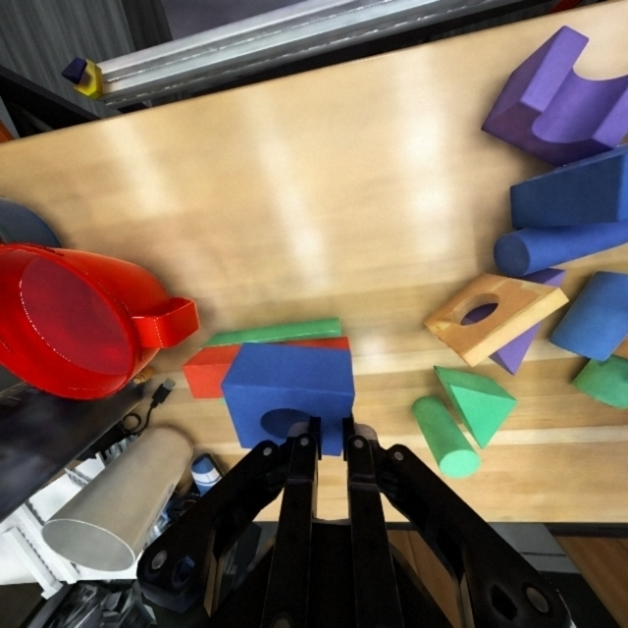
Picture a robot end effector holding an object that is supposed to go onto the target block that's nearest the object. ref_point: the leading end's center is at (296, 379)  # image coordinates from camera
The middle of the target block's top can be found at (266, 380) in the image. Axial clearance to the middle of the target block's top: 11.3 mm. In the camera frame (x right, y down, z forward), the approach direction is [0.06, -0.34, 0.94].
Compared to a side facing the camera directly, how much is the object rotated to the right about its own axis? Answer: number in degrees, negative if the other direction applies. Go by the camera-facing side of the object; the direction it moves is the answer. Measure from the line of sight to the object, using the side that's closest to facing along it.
-6

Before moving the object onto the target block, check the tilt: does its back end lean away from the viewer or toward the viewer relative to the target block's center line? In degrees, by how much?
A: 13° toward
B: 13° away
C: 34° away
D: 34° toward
B

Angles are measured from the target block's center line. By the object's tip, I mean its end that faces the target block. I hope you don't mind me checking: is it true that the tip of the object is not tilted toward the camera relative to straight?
No

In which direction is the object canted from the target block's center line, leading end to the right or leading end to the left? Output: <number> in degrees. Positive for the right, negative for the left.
-4

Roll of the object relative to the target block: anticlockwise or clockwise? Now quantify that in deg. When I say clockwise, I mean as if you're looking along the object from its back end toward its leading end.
clockwise, 10°

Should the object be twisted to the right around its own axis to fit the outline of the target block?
no

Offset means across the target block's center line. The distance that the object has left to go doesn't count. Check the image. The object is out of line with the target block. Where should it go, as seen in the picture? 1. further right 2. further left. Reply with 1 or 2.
2

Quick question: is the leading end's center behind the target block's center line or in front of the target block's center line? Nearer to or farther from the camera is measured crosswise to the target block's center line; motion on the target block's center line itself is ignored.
in front

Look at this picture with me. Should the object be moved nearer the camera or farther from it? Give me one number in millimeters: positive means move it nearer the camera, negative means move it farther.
-19.0 mm

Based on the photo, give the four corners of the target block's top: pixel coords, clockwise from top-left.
(180, 367), (352, 356), (354, 393), (193, 400)

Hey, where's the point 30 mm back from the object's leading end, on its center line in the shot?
(291, 416)

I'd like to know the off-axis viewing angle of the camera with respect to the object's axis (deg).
52°

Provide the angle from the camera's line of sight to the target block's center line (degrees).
41°

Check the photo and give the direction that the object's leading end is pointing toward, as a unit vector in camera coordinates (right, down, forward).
[0.06, -0.55, 0.83]

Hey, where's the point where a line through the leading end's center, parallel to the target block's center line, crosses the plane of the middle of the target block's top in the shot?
(298, 371)

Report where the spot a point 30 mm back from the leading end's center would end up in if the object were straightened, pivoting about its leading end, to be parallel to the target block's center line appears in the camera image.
(290, 409)
